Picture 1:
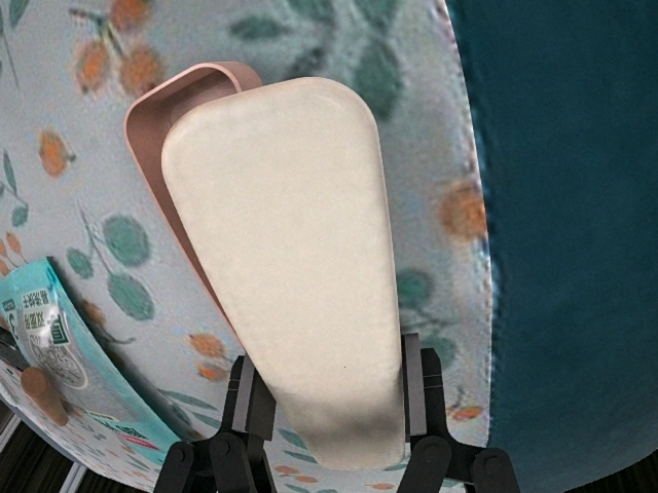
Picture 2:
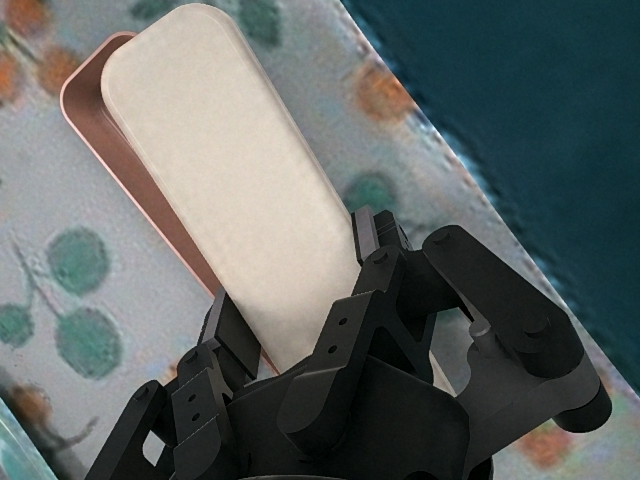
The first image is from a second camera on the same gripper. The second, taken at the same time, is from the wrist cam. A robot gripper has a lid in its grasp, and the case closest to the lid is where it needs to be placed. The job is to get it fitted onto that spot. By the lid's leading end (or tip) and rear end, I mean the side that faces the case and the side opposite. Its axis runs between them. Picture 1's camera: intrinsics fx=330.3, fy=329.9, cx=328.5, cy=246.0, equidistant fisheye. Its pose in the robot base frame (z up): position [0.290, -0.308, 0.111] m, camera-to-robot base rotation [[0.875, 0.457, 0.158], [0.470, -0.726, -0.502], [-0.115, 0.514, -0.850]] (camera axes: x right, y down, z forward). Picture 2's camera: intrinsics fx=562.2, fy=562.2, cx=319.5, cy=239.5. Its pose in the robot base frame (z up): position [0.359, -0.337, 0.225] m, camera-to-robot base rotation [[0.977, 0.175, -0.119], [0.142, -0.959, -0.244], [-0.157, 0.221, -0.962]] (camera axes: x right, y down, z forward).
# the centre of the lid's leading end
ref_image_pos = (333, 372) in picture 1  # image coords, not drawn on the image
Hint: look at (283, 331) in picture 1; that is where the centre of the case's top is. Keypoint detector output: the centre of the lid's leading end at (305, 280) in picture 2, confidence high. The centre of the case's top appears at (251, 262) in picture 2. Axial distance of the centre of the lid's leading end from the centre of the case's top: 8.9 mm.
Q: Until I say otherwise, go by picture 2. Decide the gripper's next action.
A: Tilt the lid's rear end 4° to the left, pivoting on its leading end. Twist it 8° anticlockwise, as seen from its rear end. Shift the lid 23 mm to the left and 3 mm toward the top of the picture. Then guide it straight on.
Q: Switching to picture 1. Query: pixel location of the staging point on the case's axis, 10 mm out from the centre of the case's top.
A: (277, 350)
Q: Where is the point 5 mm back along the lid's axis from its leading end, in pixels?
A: (332, 383)
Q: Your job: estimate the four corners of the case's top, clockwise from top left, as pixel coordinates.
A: (112, 114), (226, 46), (391, 438), (315, 443)
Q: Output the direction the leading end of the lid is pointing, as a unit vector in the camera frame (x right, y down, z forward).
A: [0.06, -0.55, 0.83]
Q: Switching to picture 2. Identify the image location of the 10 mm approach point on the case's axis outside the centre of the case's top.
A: (243, 269)
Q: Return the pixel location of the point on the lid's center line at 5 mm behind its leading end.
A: (304, 284)
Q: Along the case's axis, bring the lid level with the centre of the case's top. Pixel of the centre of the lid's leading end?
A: (309, 273)
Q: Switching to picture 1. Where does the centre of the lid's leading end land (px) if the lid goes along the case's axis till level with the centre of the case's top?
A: (335, 355)
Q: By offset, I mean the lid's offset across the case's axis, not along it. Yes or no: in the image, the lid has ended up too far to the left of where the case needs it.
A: No
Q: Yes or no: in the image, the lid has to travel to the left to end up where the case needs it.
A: Yes
